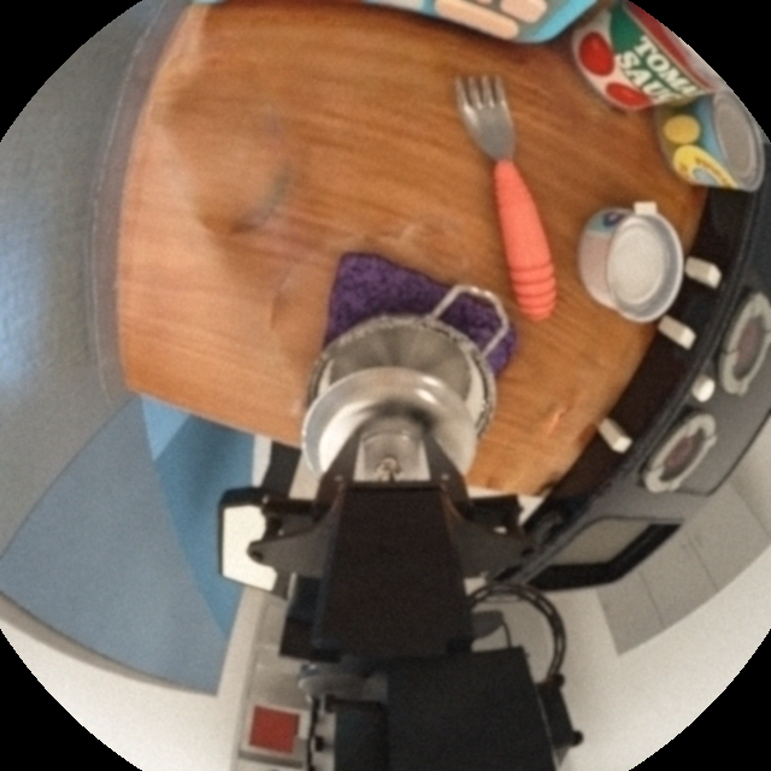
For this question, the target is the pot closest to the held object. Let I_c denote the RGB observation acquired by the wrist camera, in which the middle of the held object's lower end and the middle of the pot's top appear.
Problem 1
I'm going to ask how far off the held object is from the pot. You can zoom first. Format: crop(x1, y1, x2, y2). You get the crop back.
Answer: crop(240, 180, 630, 570)
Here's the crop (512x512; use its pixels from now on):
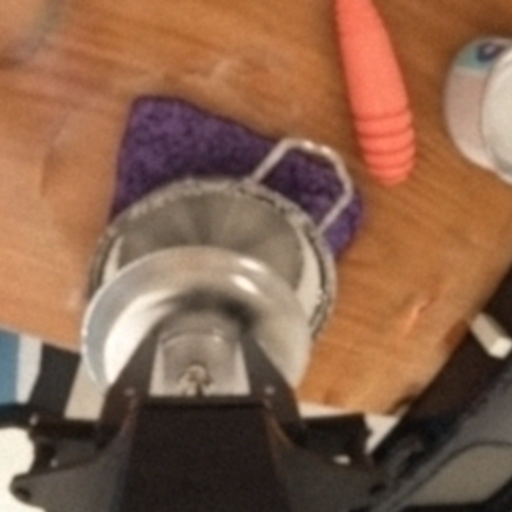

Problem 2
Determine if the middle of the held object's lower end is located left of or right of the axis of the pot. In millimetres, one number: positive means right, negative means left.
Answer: -7.1

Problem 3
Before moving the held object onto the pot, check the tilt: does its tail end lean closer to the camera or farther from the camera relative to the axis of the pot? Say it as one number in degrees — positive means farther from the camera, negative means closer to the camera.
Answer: -6

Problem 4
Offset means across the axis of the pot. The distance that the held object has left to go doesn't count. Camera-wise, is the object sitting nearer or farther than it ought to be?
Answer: farther

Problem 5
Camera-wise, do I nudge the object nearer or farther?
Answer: nearer

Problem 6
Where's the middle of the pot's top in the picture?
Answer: (211, 302)

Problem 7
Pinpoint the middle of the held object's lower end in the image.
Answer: (195, 354)

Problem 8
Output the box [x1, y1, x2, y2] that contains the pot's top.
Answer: [89, 180, 333, 390]

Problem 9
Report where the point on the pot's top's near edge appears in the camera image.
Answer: (209, 180)

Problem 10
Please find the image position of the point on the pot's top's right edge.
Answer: (334, 298)

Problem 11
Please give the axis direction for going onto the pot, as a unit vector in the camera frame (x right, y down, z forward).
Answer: [0.01, -0.50, 0.87]

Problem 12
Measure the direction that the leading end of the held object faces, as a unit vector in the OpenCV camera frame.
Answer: [0.01, -0.40, 0.91]

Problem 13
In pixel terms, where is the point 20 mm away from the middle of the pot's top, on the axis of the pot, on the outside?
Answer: (213, 333)

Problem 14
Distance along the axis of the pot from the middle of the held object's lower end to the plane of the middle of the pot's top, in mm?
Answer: 11.4 mm

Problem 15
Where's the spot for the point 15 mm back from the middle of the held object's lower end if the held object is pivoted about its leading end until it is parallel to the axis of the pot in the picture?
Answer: (195, 380)

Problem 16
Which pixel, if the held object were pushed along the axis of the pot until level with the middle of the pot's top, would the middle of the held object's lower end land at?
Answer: (195, 337)
